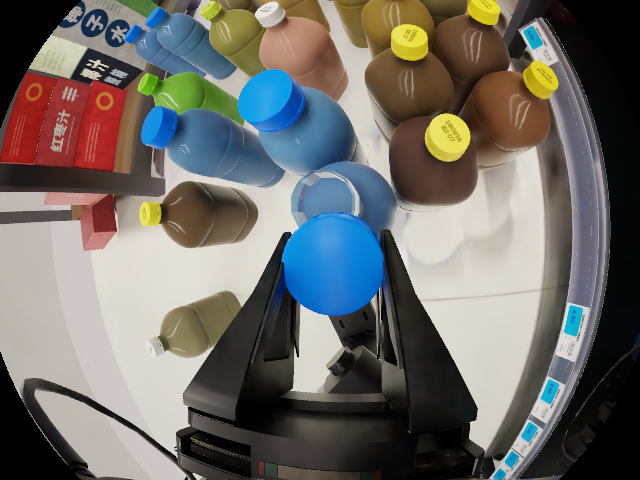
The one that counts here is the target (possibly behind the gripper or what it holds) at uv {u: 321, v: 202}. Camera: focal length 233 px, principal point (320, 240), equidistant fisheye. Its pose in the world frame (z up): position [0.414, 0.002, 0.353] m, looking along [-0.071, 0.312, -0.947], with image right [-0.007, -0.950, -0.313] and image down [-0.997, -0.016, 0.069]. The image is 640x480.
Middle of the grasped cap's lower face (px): (335, 258)
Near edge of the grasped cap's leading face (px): (381, 254)
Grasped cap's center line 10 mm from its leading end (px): (333, 263)
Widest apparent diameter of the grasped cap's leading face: 92 px
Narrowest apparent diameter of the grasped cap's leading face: 89 px
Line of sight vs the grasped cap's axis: 14°
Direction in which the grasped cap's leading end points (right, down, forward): [0.14, -0.15, 0.98]
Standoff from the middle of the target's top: 13 mm
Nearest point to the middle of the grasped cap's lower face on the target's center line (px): (313, 200)
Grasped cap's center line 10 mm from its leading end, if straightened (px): (329, 261)
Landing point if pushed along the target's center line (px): (341, 254)
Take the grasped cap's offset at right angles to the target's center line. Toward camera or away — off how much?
8 mm toward the camera.
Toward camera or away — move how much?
8 mm away from the camera.
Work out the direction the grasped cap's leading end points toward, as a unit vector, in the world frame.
[0.08, 0.18, -0.98]
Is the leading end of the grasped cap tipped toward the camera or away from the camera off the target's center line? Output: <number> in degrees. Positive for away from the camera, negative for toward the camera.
+10
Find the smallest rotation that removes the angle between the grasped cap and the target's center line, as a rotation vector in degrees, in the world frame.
[-10, 5, 0]
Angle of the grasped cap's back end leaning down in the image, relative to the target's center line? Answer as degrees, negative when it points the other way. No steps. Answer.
+5
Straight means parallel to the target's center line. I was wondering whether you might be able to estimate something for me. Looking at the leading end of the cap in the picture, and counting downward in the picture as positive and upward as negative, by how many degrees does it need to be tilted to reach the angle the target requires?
+5°
